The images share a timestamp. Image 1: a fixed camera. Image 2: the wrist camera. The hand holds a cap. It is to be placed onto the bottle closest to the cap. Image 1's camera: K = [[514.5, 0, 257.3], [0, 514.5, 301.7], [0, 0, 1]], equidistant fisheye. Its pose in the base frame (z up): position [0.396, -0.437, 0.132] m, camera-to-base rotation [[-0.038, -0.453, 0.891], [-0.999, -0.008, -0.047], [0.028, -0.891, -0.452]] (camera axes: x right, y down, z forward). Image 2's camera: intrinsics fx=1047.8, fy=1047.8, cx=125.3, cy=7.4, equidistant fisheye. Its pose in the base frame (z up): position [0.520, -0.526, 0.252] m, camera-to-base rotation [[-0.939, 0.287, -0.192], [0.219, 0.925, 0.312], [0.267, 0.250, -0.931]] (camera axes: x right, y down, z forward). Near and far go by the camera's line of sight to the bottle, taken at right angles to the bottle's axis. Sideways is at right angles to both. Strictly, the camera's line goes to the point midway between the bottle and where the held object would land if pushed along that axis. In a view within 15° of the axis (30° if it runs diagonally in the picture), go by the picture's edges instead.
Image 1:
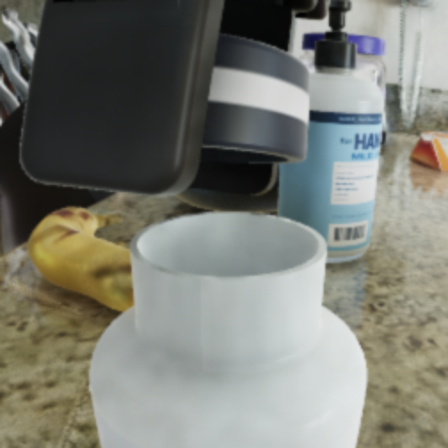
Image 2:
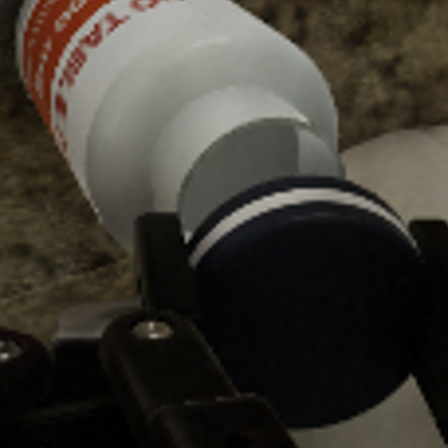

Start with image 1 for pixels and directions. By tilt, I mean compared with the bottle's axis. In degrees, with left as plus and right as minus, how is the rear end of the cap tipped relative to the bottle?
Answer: -4°
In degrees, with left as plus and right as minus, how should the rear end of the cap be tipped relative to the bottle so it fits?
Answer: +4°
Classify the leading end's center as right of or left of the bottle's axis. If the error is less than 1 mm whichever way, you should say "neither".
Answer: Left
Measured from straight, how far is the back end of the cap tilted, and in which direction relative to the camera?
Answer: 14°, away from the camera
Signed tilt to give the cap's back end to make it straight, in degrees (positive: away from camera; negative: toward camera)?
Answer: -14°
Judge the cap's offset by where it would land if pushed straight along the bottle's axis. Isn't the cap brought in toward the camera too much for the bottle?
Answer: No
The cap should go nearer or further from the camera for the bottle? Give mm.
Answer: Nearer, 1.8 mm.
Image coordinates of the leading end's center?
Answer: (176, 154)
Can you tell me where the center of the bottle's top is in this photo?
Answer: (228, 239)
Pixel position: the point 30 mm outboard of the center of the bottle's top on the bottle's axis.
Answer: (231, 49)
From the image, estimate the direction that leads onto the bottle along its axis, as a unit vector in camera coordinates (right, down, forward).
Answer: [-0.03, 0.89, 0.45]
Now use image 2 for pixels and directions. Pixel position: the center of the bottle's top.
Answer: (263, 204)
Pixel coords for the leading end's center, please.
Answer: (296, 284)
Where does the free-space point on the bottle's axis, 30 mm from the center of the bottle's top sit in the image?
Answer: (341, 288)
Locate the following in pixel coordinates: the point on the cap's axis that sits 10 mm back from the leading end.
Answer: (306, 316)
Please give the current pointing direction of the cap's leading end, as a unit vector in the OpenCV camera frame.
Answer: [-0.01, -0.27, 0.96]
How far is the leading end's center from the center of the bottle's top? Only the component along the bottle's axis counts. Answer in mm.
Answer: 13.7 mm
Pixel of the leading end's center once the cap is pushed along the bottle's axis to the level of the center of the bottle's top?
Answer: (264, 246)
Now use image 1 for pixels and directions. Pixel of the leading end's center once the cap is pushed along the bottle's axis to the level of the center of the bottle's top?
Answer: (178, 236)
